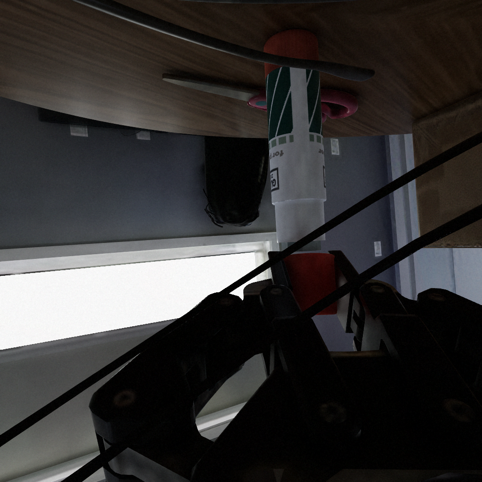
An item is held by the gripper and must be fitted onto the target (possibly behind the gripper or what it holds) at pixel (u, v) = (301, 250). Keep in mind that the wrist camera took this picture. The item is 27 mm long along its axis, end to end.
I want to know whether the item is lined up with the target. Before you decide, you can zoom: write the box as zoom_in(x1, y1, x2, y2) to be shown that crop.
zoom_in(270, 230, 370, 330)
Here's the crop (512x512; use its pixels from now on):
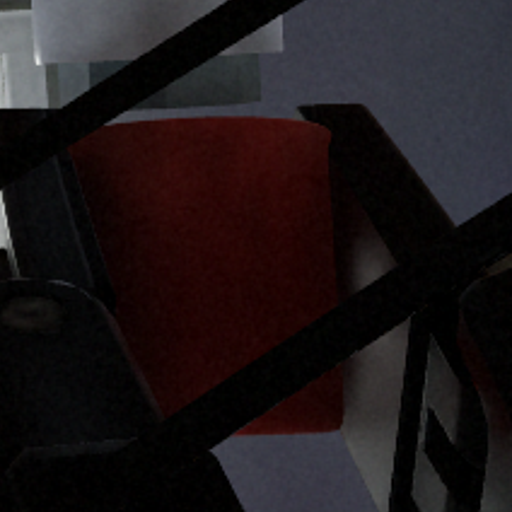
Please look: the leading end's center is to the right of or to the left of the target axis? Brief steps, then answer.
Leading end at [183, 139], target at [160, 106]
Gap along the axis ≈ 3.0 mm
Pushed straight on, it lands at [181, 107]
Its miss has a component of 21.7 px to the right
Scale that way ≈ 10.82 px/mm
Offset = 21.7 / 10.82 = 2.0 mm
Final answer: right
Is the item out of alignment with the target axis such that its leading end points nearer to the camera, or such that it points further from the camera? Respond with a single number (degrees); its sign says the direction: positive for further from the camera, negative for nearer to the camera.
11
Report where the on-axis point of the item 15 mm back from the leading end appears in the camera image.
[193, 303]
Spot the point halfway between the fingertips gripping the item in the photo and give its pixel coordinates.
[169, 203]
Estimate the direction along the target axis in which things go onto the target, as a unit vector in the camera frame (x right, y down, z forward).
[-0.05, -1.00, 0.01]
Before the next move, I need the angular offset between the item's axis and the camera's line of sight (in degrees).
82°
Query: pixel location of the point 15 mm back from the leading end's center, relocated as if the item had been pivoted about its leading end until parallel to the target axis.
[192, 302]
